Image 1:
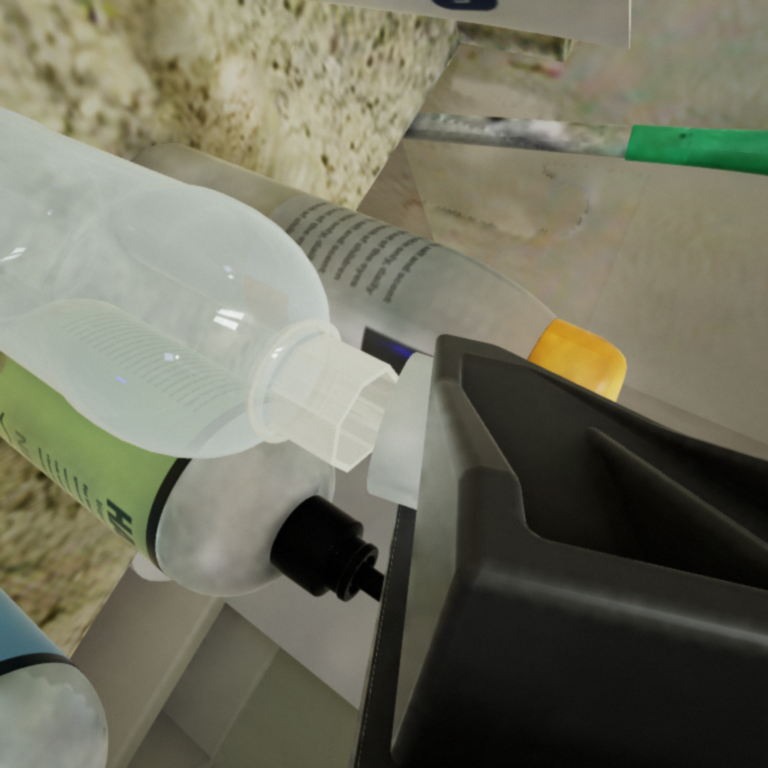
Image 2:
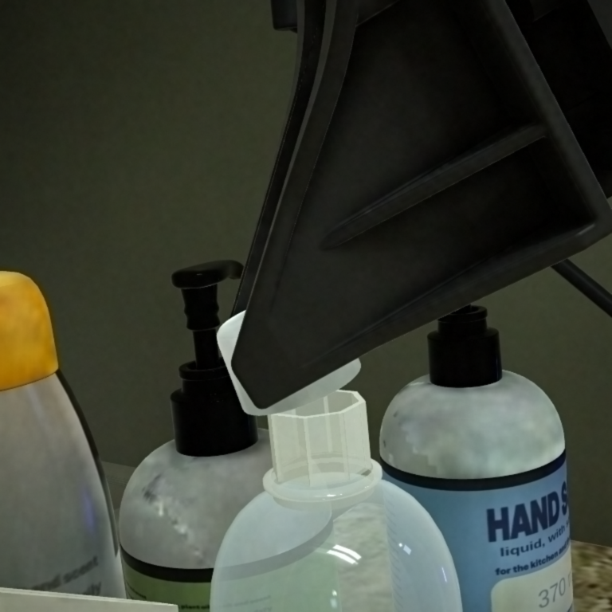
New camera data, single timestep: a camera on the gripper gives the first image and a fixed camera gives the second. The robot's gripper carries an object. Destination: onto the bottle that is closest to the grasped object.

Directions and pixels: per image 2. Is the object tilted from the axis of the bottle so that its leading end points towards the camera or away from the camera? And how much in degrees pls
away, 2.0°
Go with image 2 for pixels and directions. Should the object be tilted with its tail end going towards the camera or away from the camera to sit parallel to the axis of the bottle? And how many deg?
away, 2.0°
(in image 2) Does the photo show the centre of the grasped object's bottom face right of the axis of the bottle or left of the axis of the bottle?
left
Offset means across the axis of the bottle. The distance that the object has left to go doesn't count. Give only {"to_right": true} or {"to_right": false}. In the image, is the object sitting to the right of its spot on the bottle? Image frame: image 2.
{"to_right": false}
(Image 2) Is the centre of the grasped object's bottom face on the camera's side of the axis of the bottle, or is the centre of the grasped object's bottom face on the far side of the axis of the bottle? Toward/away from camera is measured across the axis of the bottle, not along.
camera's side
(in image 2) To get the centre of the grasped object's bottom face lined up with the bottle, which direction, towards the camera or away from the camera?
away
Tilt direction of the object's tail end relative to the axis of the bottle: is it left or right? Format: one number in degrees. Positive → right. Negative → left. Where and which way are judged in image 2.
-14.7
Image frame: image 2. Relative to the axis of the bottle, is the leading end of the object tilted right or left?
right
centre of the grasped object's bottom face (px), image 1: (393, 422)
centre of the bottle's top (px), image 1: (368, 419)
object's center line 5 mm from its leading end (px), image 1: (417, 430)
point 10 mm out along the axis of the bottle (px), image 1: (411, 443)
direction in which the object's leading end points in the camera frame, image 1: [-0.93, -0.30, 0.19]
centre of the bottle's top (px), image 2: (315, 402)
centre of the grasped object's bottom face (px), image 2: (302, 386)
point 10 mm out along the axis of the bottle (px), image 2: (310, 360)
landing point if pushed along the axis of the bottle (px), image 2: (303, 404)
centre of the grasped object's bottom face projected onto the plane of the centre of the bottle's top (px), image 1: (375, 412)
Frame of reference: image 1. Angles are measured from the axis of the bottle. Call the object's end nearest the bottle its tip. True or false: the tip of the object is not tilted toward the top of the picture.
True
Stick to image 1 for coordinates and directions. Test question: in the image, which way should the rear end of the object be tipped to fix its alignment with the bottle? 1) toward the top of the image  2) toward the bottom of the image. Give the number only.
2
